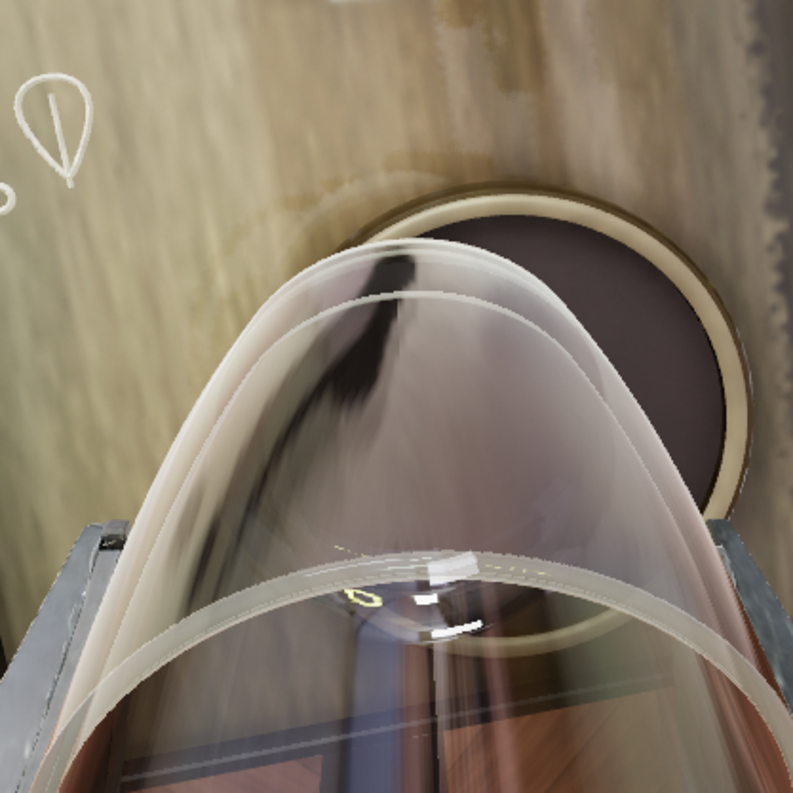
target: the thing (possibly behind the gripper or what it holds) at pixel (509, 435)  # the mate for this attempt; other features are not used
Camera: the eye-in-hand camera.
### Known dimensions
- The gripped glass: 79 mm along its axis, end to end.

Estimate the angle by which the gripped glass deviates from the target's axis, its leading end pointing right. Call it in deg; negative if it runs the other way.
+2
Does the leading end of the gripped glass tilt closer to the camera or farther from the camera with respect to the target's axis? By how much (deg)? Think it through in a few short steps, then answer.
If it were straight, the gripped glass would be seen about 22° from end-on
It's seen about 32° from end-on
Its rear end leans 32 - 22 = 10° farther from the camera, so its leading end points closer to the camera
=> 10° closer
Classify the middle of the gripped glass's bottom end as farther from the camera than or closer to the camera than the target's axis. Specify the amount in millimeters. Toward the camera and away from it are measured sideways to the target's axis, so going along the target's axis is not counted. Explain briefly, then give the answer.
Leading end at (413, 408), target at (509, 435)
Gap along the axis ≈ 14.5 mm
Pushed straight in, it lands at (411, 377)
Its miss has a component of 75.2 px closer to the camera
Scale that way ≈ 5.19 px/mm
Offset = 75.2 / 5.19 = 14.5 mm
=> 14.5 mm closer
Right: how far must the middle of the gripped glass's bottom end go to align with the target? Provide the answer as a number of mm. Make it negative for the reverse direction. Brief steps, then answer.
Leading end at (413, 408), target at (509, 435)
Gap along the axis ≈ 14.5 mm
Pushed straight in, it lands at (411, 377)
Its miss has a component of 85.1 px left
Scale that way ≈ 5.46 px/mm
Offset = 85.1 / 5.46 = 15.6 mm
=> +15.6
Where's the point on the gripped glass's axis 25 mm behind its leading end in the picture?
(416, 503)
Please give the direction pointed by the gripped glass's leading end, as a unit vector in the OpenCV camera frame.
[-0.06, -0.32, 0.95]
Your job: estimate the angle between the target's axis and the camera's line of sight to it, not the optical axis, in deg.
24
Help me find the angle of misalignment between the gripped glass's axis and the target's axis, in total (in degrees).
10
